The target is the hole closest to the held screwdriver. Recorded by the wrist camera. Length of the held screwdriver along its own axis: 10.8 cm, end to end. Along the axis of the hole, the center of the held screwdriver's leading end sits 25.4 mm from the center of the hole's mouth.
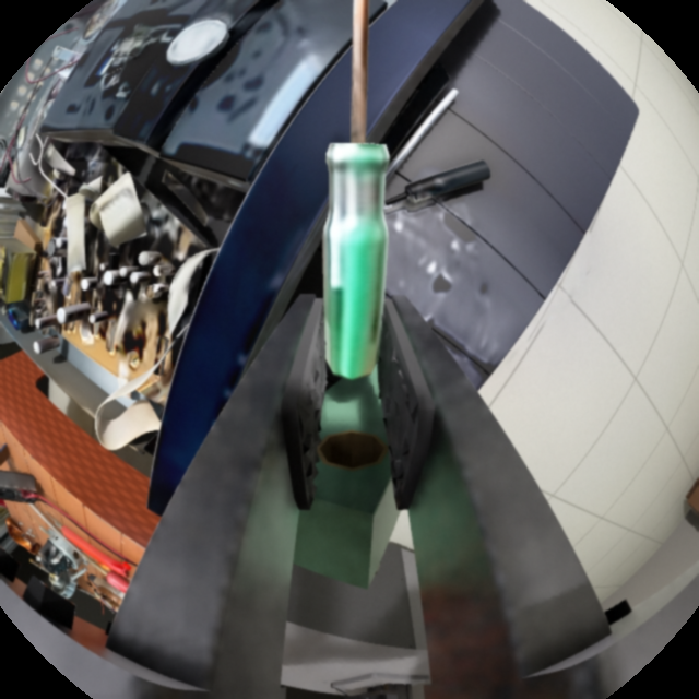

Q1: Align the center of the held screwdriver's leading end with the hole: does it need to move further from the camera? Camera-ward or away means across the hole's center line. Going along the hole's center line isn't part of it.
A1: no
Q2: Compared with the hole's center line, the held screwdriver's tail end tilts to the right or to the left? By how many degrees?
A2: 1° right
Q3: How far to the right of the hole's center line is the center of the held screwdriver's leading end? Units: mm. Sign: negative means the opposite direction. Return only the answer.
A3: 0.0
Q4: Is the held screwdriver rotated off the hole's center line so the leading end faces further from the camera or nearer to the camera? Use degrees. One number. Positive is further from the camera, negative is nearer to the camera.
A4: +25
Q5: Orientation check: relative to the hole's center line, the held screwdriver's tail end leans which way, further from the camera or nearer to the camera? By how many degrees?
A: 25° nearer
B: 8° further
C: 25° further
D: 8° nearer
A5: A
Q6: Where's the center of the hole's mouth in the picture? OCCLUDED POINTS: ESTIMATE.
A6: [352, 448]
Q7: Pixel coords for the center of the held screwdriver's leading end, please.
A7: [352, 365]
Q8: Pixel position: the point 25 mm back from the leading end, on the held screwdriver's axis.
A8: [354, 281]
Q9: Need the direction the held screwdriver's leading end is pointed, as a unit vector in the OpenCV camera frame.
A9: [-0.02, 0.77, 0.64]
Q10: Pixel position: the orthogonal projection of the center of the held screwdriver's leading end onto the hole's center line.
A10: [352, 367]
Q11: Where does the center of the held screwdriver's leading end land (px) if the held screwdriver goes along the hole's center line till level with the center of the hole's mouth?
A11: [351, 445]
